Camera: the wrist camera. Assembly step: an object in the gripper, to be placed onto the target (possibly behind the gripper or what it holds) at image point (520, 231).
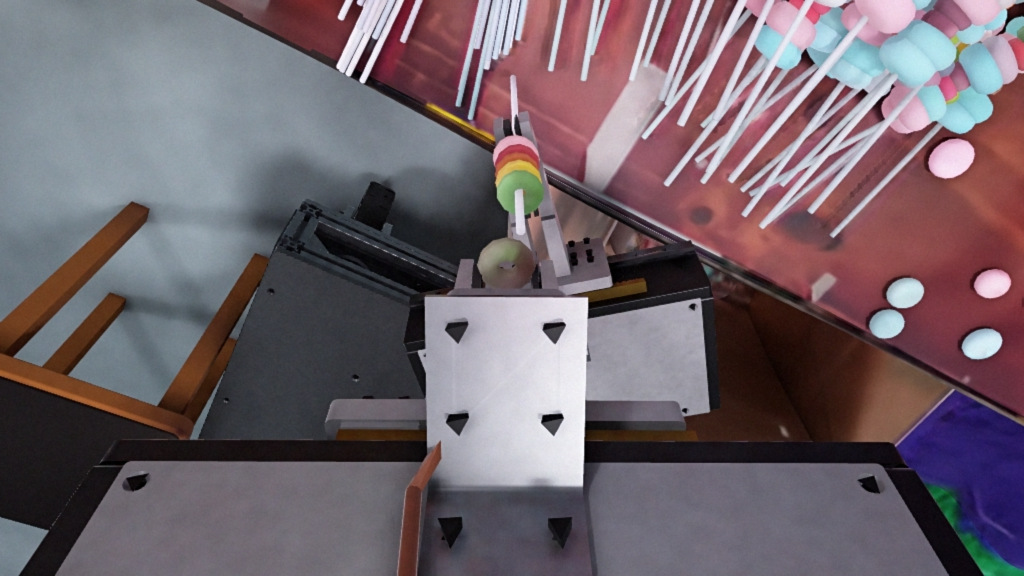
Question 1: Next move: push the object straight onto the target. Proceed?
Not yet. Shift the object 5 mm right. Then push it straight on.

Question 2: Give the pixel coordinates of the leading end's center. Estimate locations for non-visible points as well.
(506,258)

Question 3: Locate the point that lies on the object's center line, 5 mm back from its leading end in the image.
(506,267)

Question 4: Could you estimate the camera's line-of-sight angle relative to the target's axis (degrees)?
29 degrees

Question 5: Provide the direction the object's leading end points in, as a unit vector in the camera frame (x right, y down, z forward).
[0.00, -0.56, 0.83]

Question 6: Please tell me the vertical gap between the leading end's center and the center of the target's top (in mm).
17 mm

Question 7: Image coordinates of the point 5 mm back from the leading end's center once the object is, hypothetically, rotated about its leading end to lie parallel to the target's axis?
(506,267)

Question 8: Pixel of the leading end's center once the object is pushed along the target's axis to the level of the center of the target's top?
(507,232)

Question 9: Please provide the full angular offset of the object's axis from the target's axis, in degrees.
0 degrees
